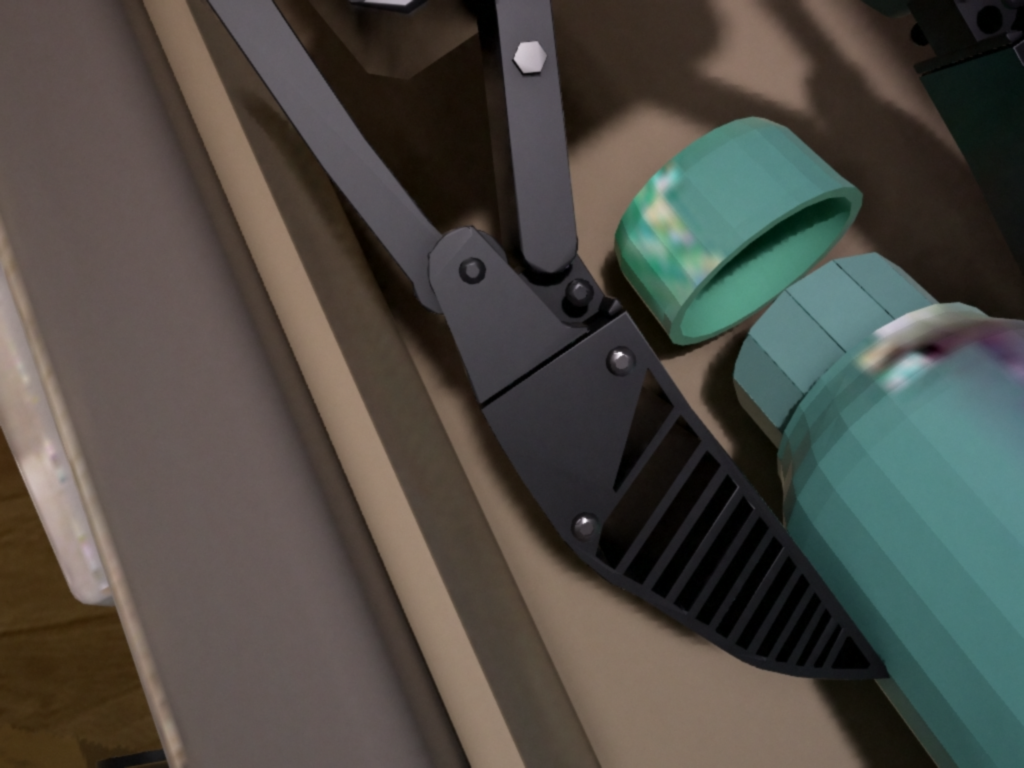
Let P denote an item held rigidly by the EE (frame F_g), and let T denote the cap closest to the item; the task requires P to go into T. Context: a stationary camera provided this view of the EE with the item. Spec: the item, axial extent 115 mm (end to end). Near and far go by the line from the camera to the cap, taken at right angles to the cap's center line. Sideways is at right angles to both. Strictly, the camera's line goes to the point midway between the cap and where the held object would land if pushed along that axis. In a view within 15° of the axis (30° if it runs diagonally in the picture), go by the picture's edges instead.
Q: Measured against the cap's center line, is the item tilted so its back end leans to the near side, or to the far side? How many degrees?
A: near side, 19 deg
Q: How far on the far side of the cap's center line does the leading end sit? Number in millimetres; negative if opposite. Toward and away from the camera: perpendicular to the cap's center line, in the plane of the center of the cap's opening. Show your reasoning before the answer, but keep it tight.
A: Leading end at (818,336), cap at (765,270)
Gap along the axis ≈ 14.9 mm
Pushed straight in, it lands at (764,270)
Its miss has a component of 0.8 px to the near side
Scale that way ≈ 1.58 px/mm
Offset = 0.8 / 1.58 = 0.5 mm
Answer: -0.5
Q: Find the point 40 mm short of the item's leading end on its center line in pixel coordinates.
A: (983,507)
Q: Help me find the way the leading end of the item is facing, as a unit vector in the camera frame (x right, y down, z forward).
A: [-0.44, -0.65, 0.62]
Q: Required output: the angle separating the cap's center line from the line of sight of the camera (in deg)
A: 74 deg
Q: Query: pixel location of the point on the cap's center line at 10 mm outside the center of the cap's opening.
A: (802,314)
